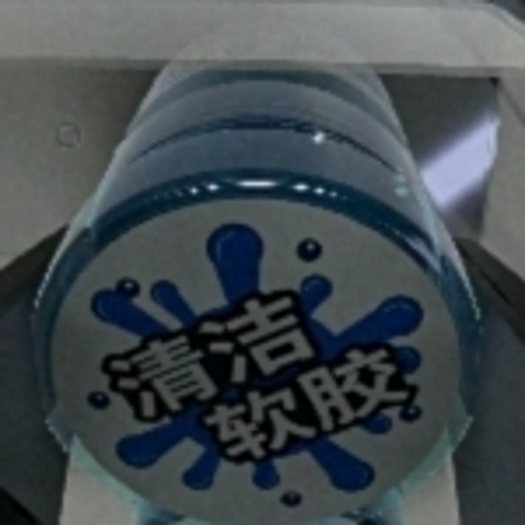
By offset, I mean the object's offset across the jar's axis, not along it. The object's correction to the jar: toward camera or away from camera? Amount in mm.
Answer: Away from camera, 3.1 mm.
